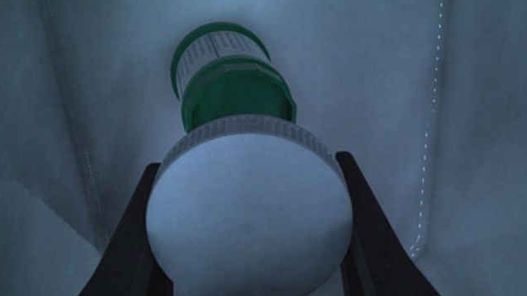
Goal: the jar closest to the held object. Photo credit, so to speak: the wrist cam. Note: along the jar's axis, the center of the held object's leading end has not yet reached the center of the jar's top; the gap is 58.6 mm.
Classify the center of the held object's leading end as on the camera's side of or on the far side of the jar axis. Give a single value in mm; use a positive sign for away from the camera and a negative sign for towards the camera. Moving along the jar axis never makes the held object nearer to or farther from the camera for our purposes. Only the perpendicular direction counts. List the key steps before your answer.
Leading end at [250, 206], jar at [242, 122]
Gap along the axis ≈ 58.6 mm
Pushed straight on, it lands at [214, 103]
Its miss has a component of 28.2 px towards the camera
Scale that way ≈ 2.99 px/mm
Offset = 28.2 / 2.99 = 9.4 mm
Answer: -9.4

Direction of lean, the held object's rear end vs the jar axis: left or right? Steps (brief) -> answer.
Leading end at [250, 206]
10 mm back along its center line: [249, 231]
If it were straight, that would be at [259, 233]
The difference has a component of 8.2 px left
At about 5.17 px/mm, that's 8.2 / 5.17 = 1.6 mm
Its rear end leans asin(1.6 / 10) = 9° that way, so its leading end points right
Answer: Left

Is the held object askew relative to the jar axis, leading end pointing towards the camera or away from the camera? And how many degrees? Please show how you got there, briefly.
Leading end at [250, 206]
10 mm back along its center line: [249, 231]
If it were straight, that would be at [259, 233]
The difference has a component of 4.7 px towards the camera
At about 4.18 px/mm, that's 4.7 / 4.18 = 1.1 mm
Its rear end leans asin(1.1 / 10) = 6° that way, so its leading end points away from the camera
Answer: 6° away

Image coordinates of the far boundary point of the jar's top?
[259, 168]

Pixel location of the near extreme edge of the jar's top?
[223, 72]

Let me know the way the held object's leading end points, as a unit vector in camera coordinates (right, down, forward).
[-0.02, -0.40, 0.92]

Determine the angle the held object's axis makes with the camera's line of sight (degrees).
29

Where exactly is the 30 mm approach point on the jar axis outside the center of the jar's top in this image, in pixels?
[262, 168]
